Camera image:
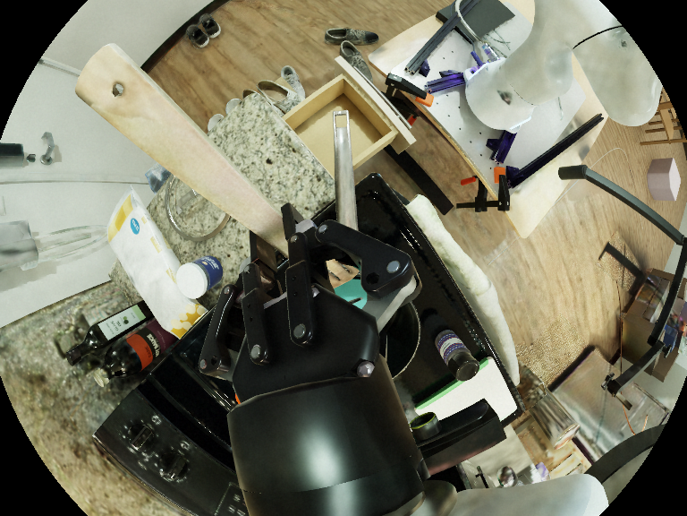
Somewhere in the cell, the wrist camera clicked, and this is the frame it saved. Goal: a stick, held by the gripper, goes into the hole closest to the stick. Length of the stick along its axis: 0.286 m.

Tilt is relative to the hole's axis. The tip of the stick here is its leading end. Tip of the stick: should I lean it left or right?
Left.
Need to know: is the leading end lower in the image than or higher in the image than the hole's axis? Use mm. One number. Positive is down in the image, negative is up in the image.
-23
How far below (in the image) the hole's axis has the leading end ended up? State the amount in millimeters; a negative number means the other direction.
-23
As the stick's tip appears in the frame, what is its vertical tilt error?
Tip tilted down
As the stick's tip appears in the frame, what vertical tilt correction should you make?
Tip tilted up
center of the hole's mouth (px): (343,305)
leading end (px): (343,282)
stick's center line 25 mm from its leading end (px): (334,275)
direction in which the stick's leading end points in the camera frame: [0.37, 0.38, 0.85]
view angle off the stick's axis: 28°
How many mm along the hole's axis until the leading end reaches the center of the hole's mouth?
Hard to tell when looking along the axis: probably 57 to 95 mm. A look from the side would help.
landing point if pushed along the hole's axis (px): (352,290)
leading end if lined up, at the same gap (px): (332,303)
